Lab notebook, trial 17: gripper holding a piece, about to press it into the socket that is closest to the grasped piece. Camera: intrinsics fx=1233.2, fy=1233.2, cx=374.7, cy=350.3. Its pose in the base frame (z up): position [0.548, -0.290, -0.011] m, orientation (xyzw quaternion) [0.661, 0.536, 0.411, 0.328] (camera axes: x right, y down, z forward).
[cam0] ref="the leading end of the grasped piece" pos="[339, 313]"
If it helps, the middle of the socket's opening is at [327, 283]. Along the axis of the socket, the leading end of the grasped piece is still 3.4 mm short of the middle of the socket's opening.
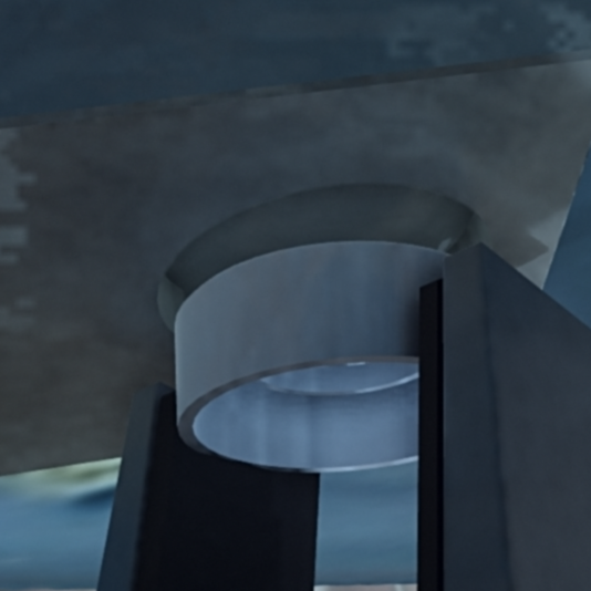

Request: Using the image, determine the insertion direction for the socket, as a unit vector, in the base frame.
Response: [0.00, 0.00, -1.00]
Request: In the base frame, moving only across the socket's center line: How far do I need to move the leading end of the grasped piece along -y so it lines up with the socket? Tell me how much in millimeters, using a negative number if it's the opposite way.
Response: 0.5
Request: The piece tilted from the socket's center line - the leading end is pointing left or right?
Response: Right
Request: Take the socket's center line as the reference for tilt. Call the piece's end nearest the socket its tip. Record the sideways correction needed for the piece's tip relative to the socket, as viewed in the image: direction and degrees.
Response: Left, 6°
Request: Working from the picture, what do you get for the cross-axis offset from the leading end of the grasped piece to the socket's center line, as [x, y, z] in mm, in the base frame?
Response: [-0.6, -0.5, 0.0]
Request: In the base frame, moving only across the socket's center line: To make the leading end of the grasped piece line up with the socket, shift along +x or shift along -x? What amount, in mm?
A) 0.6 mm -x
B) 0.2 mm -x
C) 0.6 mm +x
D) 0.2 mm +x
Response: A
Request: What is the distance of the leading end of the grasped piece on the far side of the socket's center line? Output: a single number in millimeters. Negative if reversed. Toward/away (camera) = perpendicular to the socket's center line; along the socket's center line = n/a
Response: 0.6
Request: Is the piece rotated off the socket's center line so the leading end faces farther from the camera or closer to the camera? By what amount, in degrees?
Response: 4° closer
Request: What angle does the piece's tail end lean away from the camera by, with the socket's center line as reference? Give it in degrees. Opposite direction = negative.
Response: 4
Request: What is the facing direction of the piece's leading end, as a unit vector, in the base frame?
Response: [-0.07, 0.11, -0.99]
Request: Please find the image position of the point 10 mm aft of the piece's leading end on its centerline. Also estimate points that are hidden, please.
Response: [346, 402]
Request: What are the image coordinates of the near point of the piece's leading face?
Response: [322, 238]
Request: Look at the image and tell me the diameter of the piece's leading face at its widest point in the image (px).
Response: 327
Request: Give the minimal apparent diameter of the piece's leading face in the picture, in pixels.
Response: 135
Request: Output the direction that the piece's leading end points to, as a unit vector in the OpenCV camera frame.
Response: [-0.09, -0.92, 0.38]
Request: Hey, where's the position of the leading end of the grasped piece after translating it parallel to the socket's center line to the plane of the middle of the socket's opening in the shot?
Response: [333, 285]
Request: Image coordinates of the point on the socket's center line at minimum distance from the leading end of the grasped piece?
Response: [333, 311]
